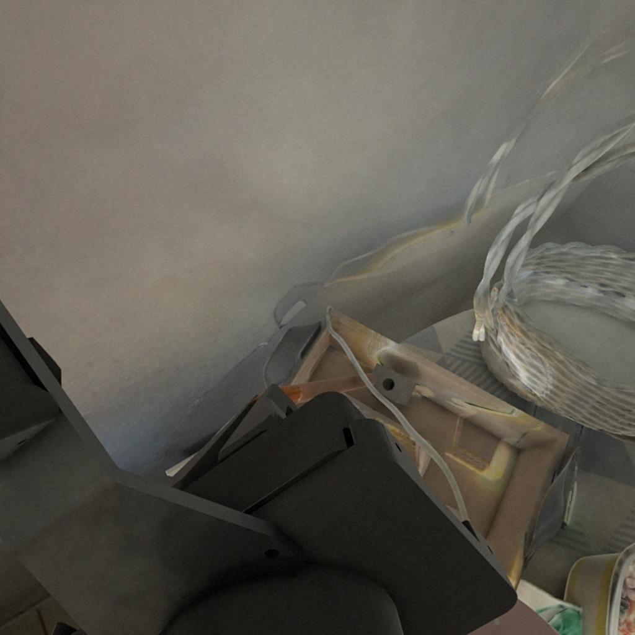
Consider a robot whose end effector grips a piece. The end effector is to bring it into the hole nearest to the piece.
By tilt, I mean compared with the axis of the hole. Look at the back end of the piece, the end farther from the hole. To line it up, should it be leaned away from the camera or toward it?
Away
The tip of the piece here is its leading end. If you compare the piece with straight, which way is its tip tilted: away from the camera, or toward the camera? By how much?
Away from the camera, 10 degrees
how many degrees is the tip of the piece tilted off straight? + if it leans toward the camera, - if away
-10°
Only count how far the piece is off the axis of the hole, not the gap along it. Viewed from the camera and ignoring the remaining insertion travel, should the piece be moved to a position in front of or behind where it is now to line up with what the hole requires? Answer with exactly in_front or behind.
in_front
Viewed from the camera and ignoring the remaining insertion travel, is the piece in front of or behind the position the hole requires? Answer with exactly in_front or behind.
behind
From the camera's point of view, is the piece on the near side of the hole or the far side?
The far side.
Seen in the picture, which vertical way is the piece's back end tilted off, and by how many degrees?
Down, 8°
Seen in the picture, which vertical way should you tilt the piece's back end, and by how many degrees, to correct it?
Up, 8°
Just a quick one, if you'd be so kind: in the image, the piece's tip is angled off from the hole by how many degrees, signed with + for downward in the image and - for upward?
-8°
